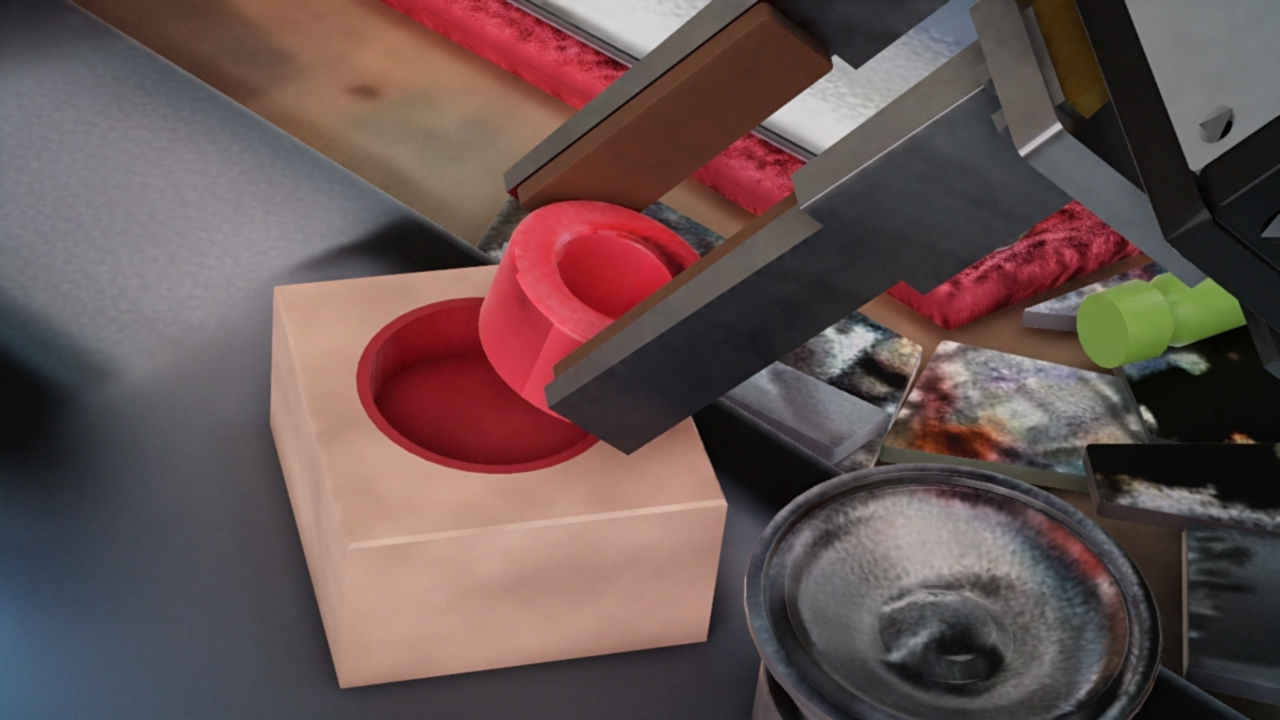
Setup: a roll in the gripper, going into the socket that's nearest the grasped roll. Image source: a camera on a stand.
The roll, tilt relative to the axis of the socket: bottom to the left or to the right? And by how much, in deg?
Left, 14 deg
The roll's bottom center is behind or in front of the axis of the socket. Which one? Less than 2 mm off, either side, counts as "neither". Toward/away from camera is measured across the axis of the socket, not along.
neither
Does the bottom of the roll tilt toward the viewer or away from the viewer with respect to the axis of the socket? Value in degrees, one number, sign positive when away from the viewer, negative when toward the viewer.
1
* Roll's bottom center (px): (582, 352)
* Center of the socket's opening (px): (489, 382)
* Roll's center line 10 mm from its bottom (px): (605, 302)
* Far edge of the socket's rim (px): (498, 305)
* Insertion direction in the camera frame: [-0.09, 0.75, 0.65]
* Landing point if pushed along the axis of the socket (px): (577, 393)
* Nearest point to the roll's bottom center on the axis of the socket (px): (493, 342)
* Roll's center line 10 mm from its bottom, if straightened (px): (588, 298)
